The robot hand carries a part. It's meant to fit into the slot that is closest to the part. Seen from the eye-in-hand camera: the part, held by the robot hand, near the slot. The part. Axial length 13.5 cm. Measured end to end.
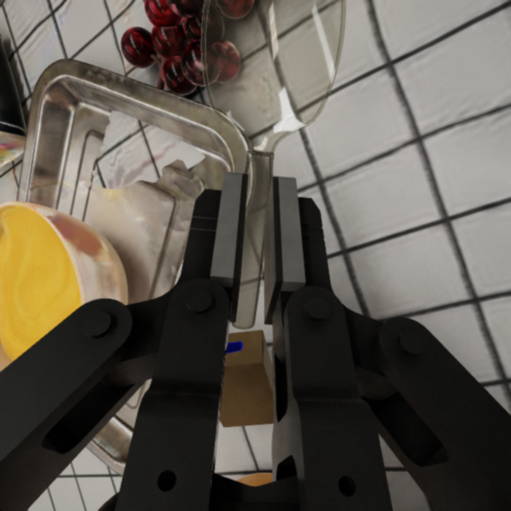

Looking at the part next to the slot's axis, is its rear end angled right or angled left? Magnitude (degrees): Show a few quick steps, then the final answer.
Leading end at [242, 329]
50 mm back along its center line: [250, 246]
If it were straight, that would be at [213, 243]
The difference has a component of 32.3 px right
At about 2.87 px/mm, that's 32.3 / 2.87 = 11.3 mm
Its rear end leans asin(11.3 / 50) = 13° that way, so its leading end points left
Final answer: 13 degrees right
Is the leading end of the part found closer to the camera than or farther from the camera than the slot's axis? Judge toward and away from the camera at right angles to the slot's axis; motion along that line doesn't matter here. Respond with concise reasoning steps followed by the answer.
Leading end at [242, 329], slot at [226, 348]
Gap along the axis ≈ 0.7 mm
Pushed straight in, it lands at [242, 330]
Its miss has a component of 10.2 px farther from the camera
Scale that way ≈ 1.84 px/mm
Offset = 10.2 / 1.84 = 5.5 mm
Final answer: farther
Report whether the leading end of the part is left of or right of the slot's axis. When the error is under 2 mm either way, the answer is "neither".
right
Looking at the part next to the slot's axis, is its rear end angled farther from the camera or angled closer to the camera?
closer
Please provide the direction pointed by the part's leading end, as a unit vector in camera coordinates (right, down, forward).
[-0.08, 0.72, 0.69]
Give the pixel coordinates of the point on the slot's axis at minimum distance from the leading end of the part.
[225, 347]
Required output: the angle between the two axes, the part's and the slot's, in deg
15
